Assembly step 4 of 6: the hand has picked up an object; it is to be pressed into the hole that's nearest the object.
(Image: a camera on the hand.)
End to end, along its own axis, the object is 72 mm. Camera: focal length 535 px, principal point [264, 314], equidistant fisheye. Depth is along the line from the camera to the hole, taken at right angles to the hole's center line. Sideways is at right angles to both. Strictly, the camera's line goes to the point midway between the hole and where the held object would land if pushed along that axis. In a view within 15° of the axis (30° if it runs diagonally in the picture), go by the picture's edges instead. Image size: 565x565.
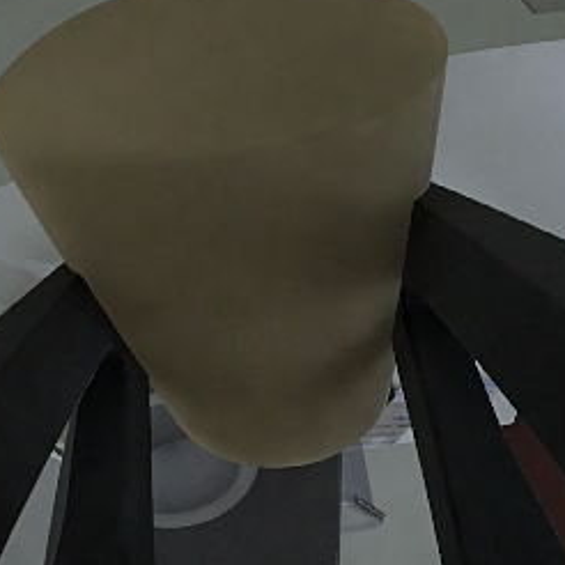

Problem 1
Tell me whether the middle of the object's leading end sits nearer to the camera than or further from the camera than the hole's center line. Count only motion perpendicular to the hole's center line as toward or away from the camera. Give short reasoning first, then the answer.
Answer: Leading end at [278, 384], hole at [169, 456]
Gap along the axis ≈ 58.6 mm
Pushed straight in, it lands at [291, 463]
Its miss has a component of 65.3 px nearer to the camera
Scale that way ≈ 3.19 px/mm
Offset = 65.3 / 3.19 = 20.5 mm
Answer: Nearer
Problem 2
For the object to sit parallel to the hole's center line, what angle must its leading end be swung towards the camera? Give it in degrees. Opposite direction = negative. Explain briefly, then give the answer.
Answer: If it were straight, the object would be seen about 24° from end-on
It's seen about 25° from end-on
Its back end leans 25 - 24 = 1° further from the camera, so its leading end points nearer to the camera
Answer: -1
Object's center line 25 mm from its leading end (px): [264, 315]
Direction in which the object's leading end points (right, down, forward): [0.11, 0.53, 0.84]
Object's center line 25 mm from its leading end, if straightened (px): [267, 319]
